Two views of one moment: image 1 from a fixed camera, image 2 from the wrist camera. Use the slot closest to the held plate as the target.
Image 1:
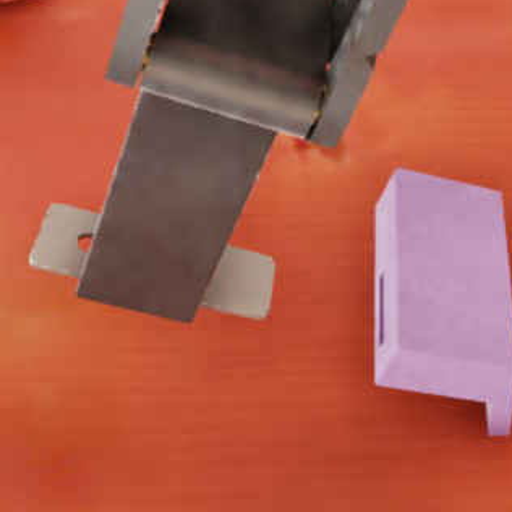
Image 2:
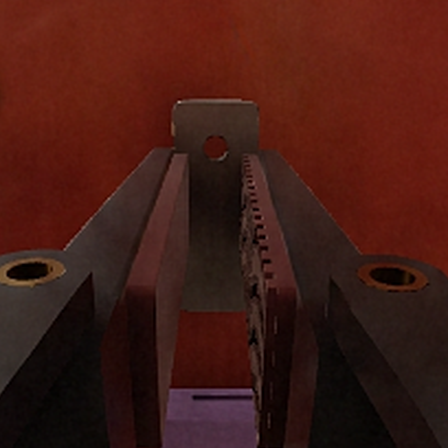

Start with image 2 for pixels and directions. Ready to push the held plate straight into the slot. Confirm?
Not yet. Swing the held plate's rear end 3 deg left, pivoting on its leading end. Turn it 6 deg clockwise, as seen from its rear end. Shift the held plate 2.3 mm right and 2.4 mm away from the camera. Then slide it straight in.
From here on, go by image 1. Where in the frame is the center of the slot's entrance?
[381, 308]
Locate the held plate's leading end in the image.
[272, 288]
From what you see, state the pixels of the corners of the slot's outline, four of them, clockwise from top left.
[383, 270], [383, 341], [379, 347], [379, 277]
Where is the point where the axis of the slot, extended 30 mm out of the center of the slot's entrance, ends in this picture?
[250, 284]
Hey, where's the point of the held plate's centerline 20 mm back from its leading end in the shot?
[178, 266]
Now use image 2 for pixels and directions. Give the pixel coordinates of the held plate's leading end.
[214, 311]
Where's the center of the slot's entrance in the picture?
[229, 397]
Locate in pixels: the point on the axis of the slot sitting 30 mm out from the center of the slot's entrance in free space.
[223, 289]
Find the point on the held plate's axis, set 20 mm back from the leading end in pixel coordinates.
[215, 228]
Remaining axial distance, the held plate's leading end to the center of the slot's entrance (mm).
25.7 mm
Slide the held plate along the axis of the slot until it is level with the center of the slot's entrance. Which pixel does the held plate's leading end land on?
[220, 403]
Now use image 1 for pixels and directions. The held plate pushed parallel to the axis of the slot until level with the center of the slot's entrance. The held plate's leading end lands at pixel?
[385, 309]
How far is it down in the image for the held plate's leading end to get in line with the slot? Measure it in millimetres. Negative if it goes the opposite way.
-0.1
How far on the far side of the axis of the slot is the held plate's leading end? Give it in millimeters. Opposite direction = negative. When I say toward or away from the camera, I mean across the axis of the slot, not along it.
-3.3
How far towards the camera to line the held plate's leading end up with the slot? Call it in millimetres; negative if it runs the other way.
-3.3
